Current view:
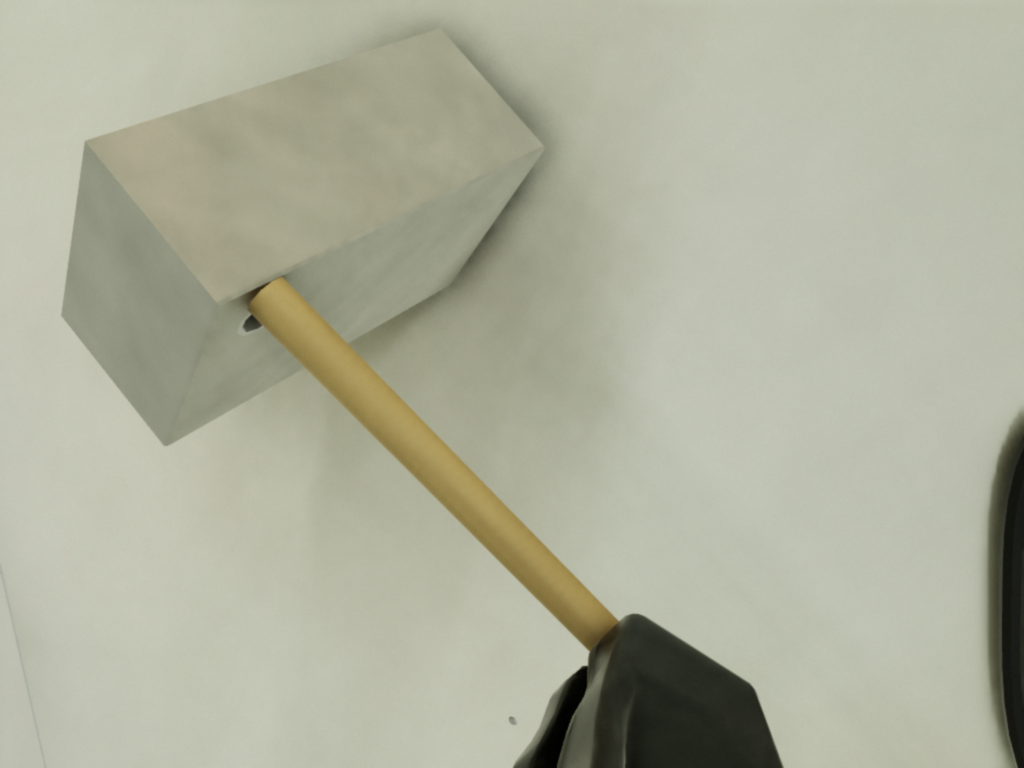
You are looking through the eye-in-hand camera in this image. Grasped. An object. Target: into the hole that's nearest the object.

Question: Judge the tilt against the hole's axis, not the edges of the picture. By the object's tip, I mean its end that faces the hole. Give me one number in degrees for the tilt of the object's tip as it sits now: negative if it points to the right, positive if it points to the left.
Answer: +5°
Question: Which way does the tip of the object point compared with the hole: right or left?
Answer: Left
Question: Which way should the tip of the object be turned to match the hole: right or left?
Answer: Right
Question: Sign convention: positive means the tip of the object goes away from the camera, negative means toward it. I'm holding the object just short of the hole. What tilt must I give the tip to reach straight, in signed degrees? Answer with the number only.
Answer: 4
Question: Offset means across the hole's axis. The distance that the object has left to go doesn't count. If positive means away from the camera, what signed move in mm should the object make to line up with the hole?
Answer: +8.0 mm
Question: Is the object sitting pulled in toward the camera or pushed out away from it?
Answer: Pulled in toward the camera, 8.0 mm.
